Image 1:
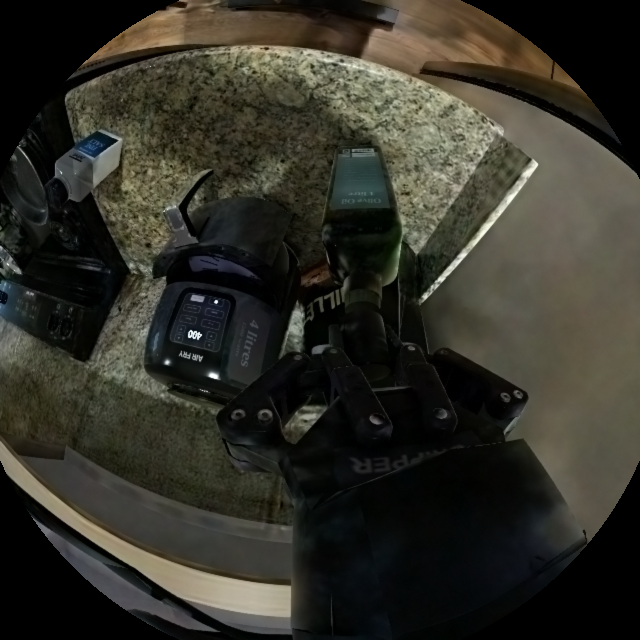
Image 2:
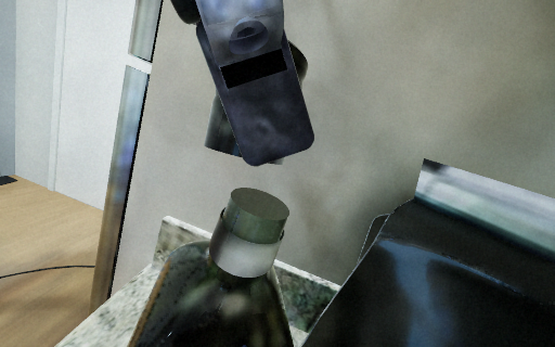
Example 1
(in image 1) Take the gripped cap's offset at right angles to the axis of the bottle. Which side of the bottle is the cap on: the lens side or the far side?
the lens side
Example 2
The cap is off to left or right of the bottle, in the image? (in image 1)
Left
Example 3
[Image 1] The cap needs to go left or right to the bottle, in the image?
Right
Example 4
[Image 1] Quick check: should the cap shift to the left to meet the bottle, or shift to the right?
It should shift to the right.
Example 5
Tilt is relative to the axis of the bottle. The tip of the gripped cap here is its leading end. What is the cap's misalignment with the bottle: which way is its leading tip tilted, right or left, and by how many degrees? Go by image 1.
Left, 8 degrees
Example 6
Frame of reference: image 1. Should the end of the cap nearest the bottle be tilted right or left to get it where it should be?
right
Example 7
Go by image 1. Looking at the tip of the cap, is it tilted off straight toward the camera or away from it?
Away
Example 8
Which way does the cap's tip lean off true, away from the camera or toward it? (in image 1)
Away
